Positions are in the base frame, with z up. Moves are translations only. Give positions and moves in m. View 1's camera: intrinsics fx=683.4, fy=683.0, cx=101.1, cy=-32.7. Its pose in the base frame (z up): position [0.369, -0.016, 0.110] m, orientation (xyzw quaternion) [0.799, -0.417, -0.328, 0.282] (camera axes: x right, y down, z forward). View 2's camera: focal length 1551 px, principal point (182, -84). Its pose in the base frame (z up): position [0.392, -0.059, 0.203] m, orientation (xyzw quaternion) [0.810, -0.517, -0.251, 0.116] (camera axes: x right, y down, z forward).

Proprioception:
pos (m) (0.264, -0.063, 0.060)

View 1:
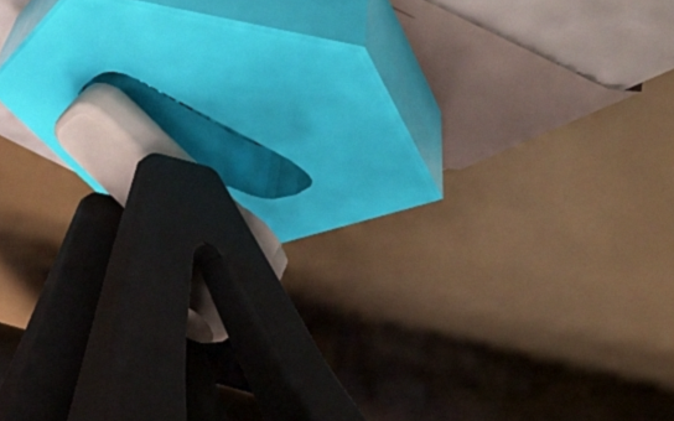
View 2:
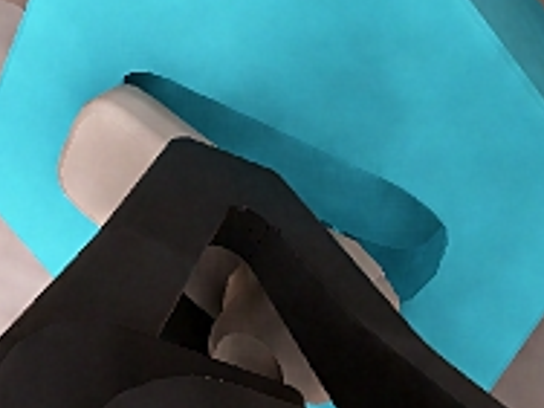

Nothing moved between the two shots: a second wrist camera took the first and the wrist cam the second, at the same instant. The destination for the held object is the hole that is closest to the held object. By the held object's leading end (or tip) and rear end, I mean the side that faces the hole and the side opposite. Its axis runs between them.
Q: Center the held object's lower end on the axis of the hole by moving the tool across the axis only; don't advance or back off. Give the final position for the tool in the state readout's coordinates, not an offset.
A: (0.264, -0.065, 0.060)
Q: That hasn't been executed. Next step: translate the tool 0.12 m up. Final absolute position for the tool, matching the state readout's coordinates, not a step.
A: (0.264, -0.063, 0.180)
